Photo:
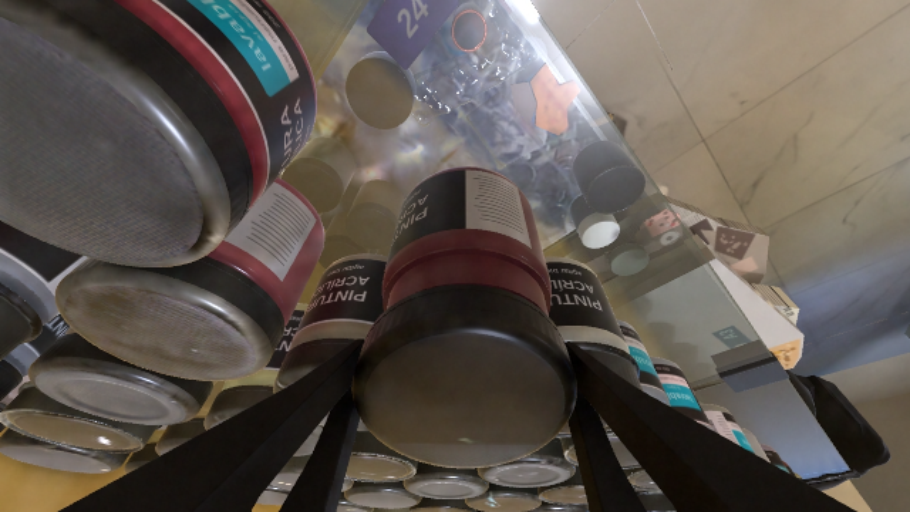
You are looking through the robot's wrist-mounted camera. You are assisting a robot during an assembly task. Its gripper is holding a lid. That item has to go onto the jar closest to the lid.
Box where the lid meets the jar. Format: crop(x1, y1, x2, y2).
crop(360, 210, 660, 510)
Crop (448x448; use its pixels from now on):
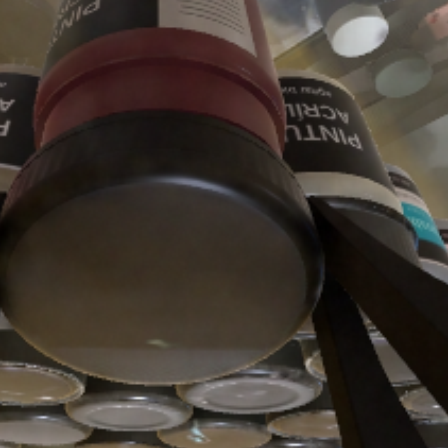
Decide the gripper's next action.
Swing the lid's rear end 14.2° away from the camera, pivoting on its leading end. Move the lid 1 mm right. Then slide it straight on.
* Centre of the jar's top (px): (159, 192)
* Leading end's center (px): (155, 237)
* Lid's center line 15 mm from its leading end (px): (155, 295)
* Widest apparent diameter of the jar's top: 253 px
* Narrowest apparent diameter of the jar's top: 144 px
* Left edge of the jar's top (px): (34, 191)
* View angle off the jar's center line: 56.8°
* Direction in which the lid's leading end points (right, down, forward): [0.02, -0.47, 0.88]
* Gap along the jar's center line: 12 mm
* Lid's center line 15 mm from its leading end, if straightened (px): (154, 305)
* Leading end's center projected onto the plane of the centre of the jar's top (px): (155, 193)
